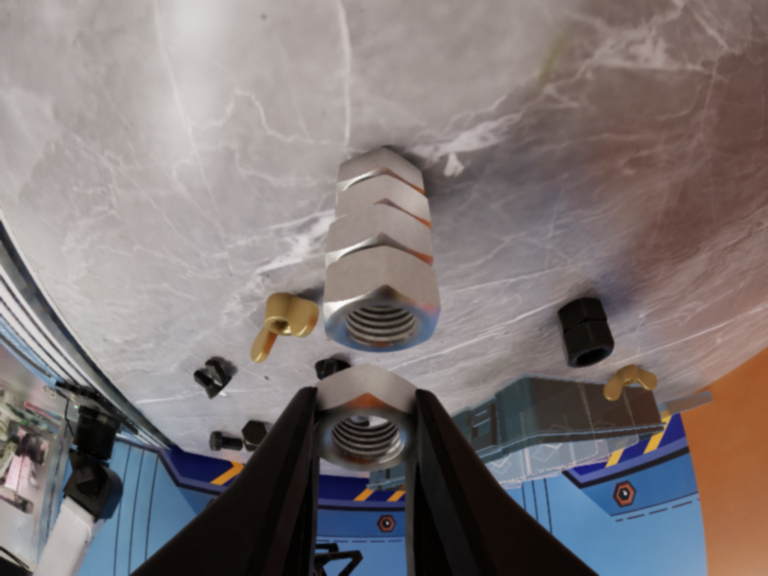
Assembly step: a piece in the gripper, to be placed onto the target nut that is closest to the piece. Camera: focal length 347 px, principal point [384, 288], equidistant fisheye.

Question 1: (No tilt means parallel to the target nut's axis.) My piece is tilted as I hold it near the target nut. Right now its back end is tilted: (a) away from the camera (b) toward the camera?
b
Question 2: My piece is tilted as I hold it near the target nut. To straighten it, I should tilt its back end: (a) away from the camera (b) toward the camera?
a
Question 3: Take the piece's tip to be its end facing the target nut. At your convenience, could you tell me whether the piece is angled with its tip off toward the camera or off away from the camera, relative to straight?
Away
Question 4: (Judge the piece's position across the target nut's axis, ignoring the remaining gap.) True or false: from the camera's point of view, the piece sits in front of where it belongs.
False
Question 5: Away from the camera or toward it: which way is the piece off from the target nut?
away
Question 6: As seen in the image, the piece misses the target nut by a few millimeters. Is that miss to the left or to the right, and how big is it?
To the left, 3 mm
